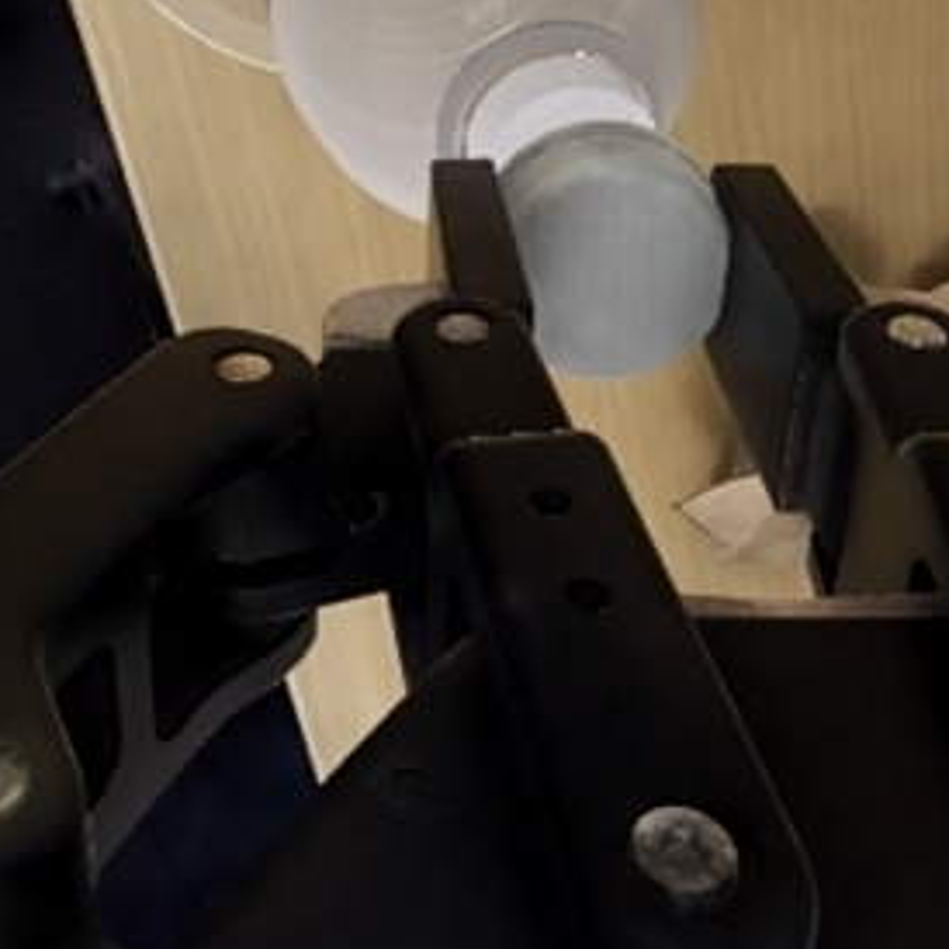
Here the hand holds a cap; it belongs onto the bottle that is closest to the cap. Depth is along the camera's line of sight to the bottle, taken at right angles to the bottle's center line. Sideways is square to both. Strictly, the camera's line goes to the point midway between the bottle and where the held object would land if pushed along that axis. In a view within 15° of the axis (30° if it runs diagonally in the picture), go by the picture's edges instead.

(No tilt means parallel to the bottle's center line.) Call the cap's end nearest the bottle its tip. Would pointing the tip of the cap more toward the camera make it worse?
No
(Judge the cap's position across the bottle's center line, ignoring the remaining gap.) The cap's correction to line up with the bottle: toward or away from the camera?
Toward
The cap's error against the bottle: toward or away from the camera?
Away
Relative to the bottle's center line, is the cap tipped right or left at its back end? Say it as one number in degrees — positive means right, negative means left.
-4.7
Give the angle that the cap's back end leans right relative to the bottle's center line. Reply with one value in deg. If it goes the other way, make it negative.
-4.7
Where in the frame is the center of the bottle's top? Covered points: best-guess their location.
(573, 171)
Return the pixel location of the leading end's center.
(597, 231)
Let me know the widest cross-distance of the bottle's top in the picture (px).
187 px
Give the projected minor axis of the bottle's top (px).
158 px
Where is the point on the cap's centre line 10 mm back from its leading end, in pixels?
(611, 271)
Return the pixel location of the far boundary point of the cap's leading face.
(647, 323)
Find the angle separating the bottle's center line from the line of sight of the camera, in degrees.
32.1°
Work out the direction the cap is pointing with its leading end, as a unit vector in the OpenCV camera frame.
[-0.02, -0.37, 0.93]
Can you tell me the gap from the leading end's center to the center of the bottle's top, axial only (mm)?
7.5 mm
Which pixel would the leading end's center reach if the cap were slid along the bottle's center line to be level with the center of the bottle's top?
(579, 200)
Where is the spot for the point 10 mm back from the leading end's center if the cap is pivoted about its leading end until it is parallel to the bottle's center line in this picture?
(622, 276)
